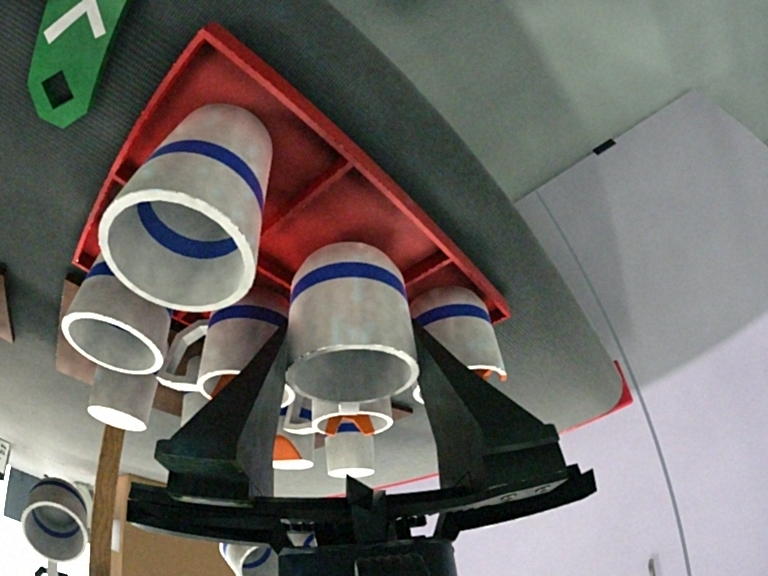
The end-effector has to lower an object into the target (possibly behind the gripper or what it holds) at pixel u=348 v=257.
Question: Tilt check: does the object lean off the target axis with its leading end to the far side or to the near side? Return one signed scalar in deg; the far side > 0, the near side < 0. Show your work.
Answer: If it were straight, the object would be seen about 49° from end-on
It's seen about 48° from end-on
Its back end leans 49 - 48 = 1° to the near side, so its leading end points to the far side
Answer: 1
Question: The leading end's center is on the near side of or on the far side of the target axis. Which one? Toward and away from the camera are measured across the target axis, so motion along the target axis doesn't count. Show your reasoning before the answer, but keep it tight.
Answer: Leading end at [347, 276], target at [348, 257]
Gap along the axis ≈ 4.9 mm
Pushed straight in, it lands at [347, 269]
Its miss has a component of 12.1 px to the far side
Scale that way ≈ 1.34 px/mm
Offset = 12.1 / 1.34 = 9.0 mm
Answer: far side
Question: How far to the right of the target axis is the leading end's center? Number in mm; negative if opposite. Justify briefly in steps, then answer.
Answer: Leading end at [347, 276], target at [348, 257]
Gap along the axis ≈ 4.9 mm
Pushed straight in, it lands at [347, 269]
Its miss has a component of 2.1 px left
Scale that way ≈ 1.95 px/mm
Offset = 2.1 / 1.95 = 1.1 mm
Answer: -1.1
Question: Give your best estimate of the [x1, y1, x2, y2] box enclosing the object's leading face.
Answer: [299, 240, 394, 305]
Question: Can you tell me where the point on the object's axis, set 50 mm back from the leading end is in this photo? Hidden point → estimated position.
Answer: [351, 362]
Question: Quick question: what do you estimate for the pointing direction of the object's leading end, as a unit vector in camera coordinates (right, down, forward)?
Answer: [-0.10, -0.76, 0.64]
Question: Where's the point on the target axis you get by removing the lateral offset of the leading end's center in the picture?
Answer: [348, 264]
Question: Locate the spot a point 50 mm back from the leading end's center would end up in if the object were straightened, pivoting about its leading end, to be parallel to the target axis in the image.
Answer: [350, 363]
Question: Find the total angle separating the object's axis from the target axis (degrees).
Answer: 1°
